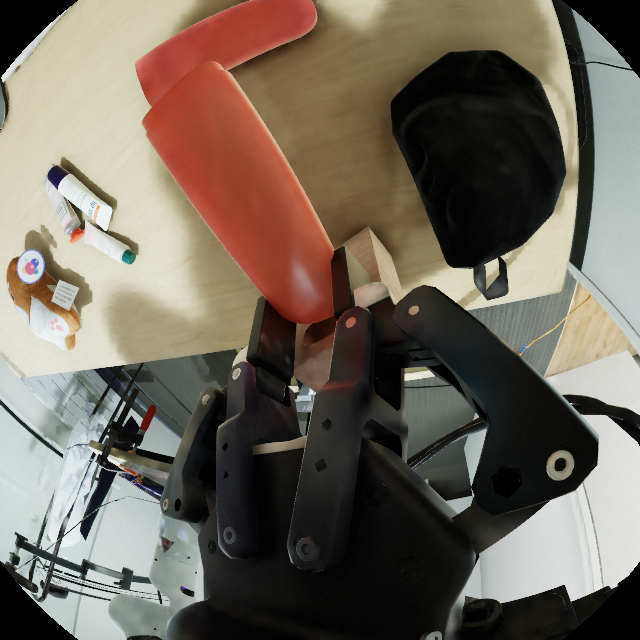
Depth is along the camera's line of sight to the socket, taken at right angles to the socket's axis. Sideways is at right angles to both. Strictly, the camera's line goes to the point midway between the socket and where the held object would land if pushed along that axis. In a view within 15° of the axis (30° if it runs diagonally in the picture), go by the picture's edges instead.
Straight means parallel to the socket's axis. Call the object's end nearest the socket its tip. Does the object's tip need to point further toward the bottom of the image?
No

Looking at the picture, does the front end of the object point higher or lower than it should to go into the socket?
lower

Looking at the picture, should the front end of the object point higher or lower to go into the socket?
higher

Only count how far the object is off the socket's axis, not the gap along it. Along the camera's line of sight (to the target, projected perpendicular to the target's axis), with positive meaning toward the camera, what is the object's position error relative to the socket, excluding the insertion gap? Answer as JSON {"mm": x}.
{"mm": -3.8}

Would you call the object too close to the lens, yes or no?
No

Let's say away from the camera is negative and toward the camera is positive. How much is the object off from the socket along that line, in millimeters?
-3.8 mm

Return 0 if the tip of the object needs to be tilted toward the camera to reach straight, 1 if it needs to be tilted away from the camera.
0

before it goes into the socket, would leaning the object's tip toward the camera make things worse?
no
